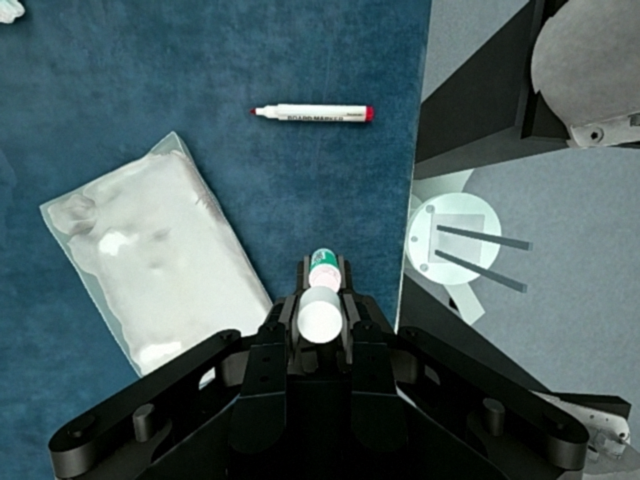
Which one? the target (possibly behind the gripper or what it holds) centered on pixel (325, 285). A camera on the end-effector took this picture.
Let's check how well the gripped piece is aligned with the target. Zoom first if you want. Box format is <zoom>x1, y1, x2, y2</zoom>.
<zoom>260, 260, 360, 360</zoom>
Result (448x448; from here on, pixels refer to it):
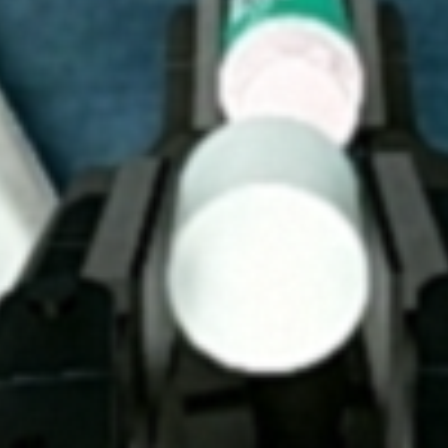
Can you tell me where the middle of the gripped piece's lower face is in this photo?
(268, 199)
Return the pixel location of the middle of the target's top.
(293, 115)
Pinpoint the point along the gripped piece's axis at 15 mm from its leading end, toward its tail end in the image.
(268, 247)
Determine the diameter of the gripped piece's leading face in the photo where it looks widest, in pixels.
181
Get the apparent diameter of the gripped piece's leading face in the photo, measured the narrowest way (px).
169
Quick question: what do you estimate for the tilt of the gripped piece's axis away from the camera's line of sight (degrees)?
24
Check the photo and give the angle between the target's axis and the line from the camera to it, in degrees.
19
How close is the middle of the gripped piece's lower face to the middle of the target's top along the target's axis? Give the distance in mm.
24.5 mm
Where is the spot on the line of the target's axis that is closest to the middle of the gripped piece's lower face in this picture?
(299, 169)
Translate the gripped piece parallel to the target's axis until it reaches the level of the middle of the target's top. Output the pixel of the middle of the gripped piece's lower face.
(266, 141)
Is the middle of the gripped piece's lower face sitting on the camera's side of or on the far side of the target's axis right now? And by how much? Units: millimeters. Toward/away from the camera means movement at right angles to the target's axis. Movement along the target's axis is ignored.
4.2 mm to the far side
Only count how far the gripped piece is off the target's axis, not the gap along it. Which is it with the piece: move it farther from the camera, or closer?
Move it closer to the camera, 4.2 mm.
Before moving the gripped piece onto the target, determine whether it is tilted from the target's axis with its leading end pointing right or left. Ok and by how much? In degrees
1° right
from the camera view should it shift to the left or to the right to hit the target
to the right
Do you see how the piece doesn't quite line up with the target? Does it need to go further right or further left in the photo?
It needs to go further right.
